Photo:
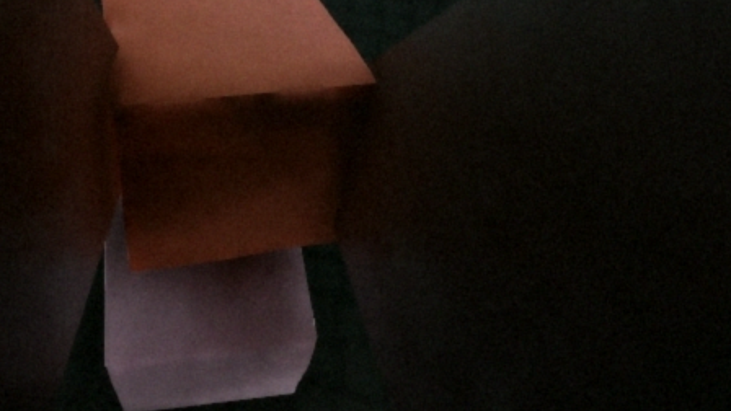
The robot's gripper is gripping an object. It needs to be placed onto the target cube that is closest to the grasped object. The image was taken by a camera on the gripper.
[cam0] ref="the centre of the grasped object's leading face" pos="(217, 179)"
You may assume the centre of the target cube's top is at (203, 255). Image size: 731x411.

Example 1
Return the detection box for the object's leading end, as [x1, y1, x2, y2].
[115, 110, 341, 276]
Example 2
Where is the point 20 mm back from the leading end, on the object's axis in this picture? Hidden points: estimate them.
(221, 86)
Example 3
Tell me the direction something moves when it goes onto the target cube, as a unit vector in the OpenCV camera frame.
[-0.07, 0.60, 0.80]
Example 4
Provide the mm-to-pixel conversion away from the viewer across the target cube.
5.4
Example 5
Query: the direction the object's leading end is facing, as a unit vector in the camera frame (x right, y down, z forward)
[-0.07, 0.77, 0.63]
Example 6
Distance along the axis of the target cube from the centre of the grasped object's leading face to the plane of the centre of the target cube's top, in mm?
5.0 mm
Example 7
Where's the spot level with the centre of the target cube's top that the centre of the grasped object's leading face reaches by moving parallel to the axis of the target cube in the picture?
(217, 193)
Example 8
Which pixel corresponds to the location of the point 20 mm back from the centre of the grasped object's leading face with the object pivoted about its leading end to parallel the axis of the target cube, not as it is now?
(219, 107)
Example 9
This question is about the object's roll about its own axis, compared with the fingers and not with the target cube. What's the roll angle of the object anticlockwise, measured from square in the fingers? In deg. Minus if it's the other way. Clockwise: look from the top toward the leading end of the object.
+12
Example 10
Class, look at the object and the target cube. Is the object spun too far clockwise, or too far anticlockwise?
anticlockwise
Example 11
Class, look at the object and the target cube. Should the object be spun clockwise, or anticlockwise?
clockwise
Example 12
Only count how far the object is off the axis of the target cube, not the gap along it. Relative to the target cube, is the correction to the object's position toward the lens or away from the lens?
Toward the lens
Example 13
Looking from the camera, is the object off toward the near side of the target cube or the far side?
Far side
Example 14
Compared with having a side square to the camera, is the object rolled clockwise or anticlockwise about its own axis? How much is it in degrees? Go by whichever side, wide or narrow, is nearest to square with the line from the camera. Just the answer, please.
Anticlockwise, 13°
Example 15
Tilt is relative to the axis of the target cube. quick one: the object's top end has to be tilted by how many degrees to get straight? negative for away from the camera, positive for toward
+14°
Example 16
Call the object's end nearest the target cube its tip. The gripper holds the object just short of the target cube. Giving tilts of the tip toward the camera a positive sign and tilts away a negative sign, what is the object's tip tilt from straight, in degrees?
+14°
